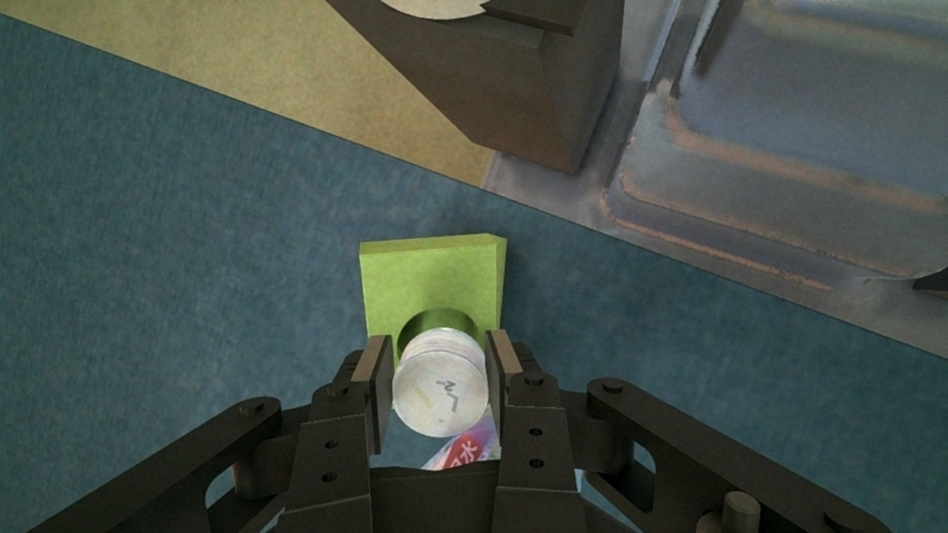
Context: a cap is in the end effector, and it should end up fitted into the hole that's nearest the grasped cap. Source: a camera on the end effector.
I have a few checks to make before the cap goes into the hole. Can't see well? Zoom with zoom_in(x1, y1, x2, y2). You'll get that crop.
zoom_in(360, 270, 520, 430)
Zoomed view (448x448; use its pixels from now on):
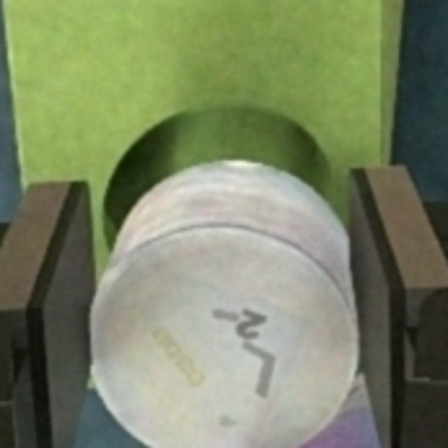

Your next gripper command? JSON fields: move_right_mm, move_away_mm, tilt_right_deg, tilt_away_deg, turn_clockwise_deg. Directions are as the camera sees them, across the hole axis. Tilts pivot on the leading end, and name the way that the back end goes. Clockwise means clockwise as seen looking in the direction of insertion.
{"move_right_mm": 0.6, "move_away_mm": -1.7, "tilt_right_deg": 11, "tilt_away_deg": 9, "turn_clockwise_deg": 0}

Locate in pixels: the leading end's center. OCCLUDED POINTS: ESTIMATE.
(234, 270)

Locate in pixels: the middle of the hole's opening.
(221, 209)

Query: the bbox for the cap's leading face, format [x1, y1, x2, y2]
[115, 158, 354, 377]

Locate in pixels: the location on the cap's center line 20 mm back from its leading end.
(222, 346)

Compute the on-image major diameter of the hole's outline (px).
237 px

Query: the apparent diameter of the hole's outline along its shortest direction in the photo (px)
203 px

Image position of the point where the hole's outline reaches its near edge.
(191, 107)

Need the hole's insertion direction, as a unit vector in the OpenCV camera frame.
[-0.22, -0.33, 0.92]

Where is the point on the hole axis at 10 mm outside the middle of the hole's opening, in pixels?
(231, 245)

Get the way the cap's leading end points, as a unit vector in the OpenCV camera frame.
[0.00, -0.24, 0.97]

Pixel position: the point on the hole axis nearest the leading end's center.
(235, 258)

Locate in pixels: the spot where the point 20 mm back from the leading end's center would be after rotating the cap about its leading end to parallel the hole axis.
(259, 358)

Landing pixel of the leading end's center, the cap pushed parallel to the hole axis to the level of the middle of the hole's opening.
(220, 220)

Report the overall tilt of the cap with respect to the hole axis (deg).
14.0°
